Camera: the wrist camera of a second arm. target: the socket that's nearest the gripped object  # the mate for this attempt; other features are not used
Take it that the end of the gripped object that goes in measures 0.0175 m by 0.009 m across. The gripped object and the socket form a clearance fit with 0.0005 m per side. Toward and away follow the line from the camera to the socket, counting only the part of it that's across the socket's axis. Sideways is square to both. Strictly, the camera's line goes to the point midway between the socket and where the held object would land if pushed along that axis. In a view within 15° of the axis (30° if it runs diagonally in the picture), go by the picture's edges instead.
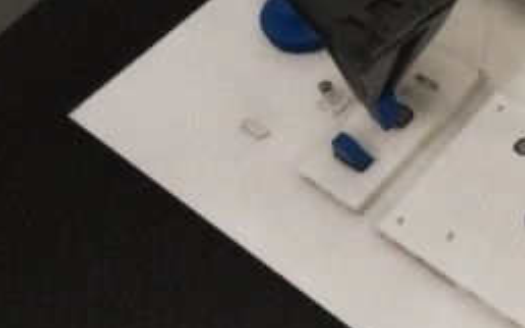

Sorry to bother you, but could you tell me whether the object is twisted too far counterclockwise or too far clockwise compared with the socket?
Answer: Clockwise

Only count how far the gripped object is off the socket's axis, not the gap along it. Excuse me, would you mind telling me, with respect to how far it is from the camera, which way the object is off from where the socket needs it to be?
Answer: Too near the camera

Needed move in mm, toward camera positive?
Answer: -4 mm

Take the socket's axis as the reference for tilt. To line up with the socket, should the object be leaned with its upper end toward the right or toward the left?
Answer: Its upper end should be leaned toward the left.

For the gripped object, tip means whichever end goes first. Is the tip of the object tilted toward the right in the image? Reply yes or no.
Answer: no

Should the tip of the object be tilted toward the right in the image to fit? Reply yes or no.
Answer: yes

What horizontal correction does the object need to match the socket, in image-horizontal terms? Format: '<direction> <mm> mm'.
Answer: right 8 mm

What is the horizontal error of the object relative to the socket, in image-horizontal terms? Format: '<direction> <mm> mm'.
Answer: left 8 mm

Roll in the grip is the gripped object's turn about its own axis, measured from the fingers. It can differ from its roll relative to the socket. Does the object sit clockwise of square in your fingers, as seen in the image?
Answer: Yes

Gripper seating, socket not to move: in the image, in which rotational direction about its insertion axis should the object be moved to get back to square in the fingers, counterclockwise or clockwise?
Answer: Counterclockwise

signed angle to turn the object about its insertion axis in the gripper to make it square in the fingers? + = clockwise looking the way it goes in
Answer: -15°
